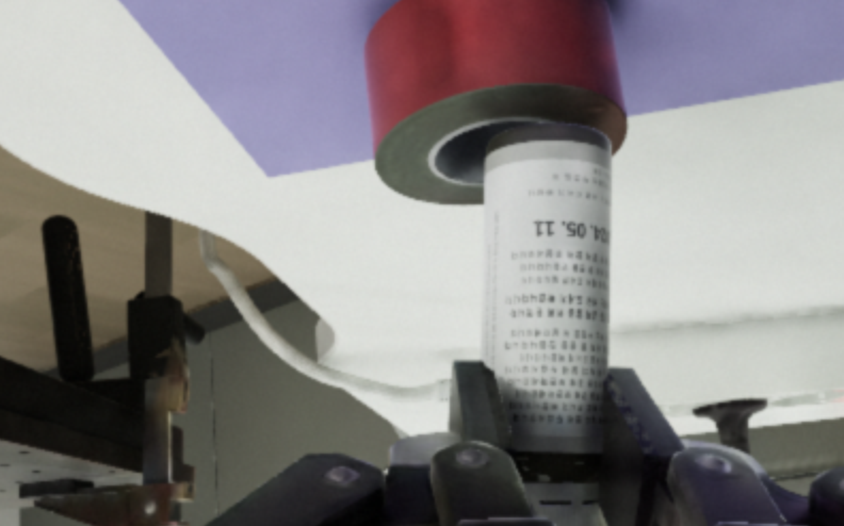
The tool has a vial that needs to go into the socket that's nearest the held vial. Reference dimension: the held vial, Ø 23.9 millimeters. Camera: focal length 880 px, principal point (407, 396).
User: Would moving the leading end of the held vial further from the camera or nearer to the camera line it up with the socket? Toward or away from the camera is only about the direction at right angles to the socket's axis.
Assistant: Further

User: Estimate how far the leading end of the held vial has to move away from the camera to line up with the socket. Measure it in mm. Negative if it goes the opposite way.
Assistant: 10.8

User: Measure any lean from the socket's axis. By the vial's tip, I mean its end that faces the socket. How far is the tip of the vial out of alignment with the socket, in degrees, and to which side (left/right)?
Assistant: 8 degrees, right

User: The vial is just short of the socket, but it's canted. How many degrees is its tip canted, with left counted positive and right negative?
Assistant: -8°

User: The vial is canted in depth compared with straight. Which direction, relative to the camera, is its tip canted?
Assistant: Toward the camera

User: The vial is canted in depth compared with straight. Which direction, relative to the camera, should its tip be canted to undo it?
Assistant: Away from the camera
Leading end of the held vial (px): (548, 141)
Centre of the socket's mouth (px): (500, 154)
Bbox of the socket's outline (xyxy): [435, 121, 565, 182]
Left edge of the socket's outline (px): (435, 165)
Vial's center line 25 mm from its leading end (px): (545, 271)
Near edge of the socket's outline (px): (494, 123)
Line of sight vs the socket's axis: 64°
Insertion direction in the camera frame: [-0.09, -0.98, 0.19]
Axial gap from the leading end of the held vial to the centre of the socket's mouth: 4.2 mm
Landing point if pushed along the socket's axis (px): (545, 121)
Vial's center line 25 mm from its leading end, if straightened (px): (564, 265)
